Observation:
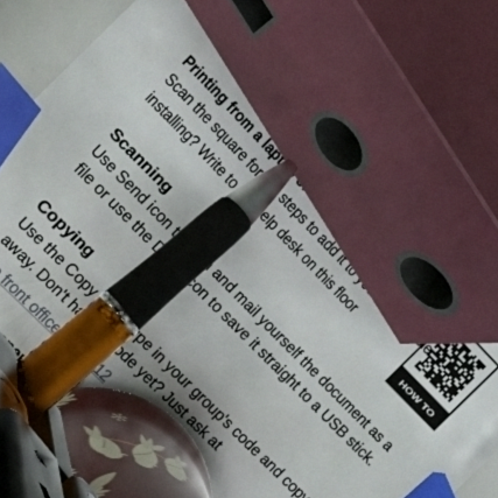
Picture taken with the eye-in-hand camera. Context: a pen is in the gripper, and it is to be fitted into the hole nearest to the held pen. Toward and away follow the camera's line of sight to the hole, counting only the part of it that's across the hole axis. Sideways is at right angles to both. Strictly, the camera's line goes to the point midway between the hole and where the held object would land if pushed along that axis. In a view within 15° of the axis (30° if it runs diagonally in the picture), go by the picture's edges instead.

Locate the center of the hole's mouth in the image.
(337, 144)
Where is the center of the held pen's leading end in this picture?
(292, 164)
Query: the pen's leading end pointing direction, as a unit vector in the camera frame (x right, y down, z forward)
[0.77, -0.62, 0.18]
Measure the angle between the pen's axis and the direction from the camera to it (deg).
69°
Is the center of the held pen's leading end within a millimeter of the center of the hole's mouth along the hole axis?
No
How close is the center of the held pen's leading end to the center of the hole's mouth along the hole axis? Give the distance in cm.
1.45 cm
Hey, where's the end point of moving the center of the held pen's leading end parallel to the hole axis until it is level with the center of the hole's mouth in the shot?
(334, 136)
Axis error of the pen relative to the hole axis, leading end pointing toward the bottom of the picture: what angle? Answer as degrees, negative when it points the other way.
-6
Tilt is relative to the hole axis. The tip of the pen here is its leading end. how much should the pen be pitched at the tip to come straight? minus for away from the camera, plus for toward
-12°
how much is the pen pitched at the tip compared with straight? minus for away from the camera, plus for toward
+12°
